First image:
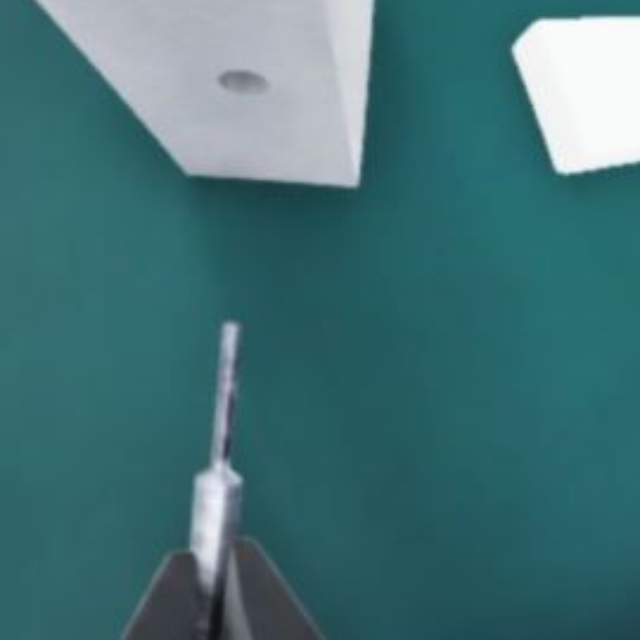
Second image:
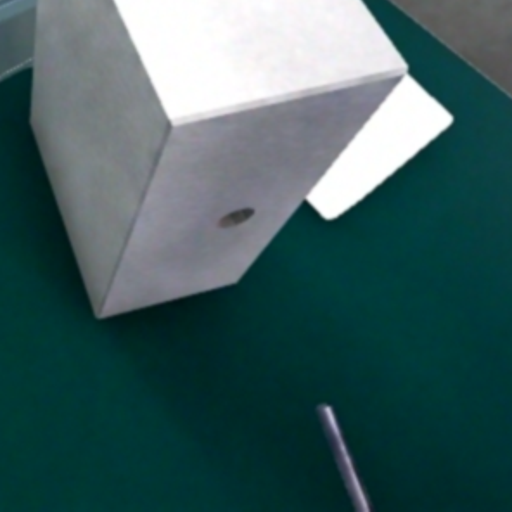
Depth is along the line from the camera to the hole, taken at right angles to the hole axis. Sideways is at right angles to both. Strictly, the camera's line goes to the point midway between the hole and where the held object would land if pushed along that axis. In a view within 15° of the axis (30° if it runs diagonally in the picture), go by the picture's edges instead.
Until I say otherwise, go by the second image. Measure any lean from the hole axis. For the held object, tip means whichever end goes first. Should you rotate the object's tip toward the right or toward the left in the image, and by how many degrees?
Toward the left, 4°
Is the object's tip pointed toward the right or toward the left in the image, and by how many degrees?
Toward the right, 4°
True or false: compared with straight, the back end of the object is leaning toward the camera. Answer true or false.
false
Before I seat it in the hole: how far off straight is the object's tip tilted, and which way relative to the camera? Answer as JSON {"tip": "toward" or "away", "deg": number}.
{"tip": "toward", "deg": 11}
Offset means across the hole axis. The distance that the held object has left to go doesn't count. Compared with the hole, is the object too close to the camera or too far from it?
Too far
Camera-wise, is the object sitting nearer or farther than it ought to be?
farther
